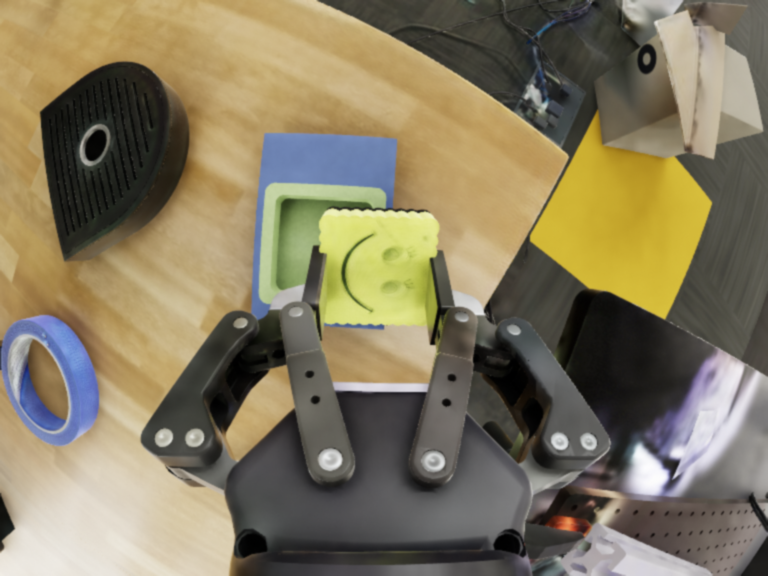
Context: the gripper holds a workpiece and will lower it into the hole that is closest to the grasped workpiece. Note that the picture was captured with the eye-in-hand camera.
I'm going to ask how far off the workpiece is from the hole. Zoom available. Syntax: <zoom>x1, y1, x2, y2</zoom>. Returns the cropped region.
<zoom>210, 80, 550, 420</zoom>
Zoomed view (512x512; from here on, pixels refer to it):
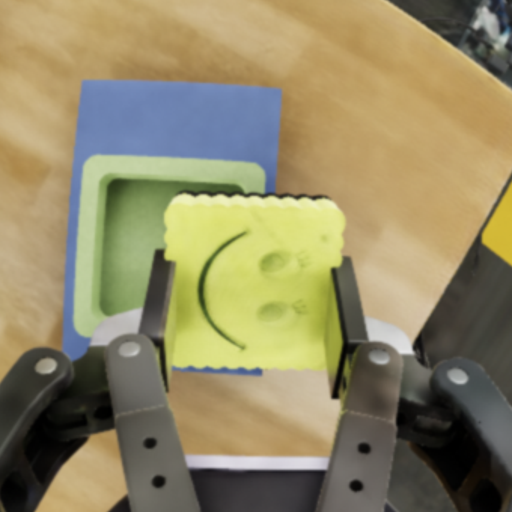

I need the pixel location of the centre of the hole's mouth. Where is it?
(166, 249)

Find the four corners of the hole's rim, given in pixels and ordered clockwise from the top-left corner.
(99, 172), (246, 180), (236, 329), (90, 319)

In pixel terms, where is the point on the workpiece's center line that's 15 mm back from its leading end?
(252, 284)

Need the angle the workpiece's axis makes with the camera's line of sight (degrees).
18

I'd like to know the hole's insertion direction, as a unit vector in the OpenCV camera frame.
[-0.05, -0.09, 0.99]

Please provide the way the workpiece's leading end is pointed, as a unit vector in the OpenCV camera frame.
[-0.03, -0.37, 0.93]

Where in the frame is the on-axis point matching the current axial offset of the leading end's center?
(162, 249)

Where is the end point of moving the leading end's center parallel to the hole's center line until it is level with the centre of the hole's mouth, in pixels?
(250, 268)

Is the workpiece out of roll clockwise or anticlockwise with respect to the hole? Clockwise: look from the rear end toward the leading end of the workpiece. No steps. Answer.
anticlockwise

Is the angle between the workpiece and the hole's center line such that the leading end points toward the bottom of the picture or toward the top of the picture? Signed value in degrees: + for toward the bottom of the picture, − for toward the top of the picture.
-17

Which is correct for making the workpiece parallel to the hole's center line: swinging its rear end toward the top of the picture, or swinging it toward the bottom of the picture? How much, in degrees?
17° up

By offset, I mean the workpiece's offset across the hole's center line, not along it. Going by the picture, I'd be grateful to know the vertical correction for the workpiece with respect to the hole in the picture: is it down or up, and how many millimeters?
Up, 6.6 mm

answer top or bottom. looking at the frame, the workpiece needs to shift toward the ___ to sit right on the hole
top
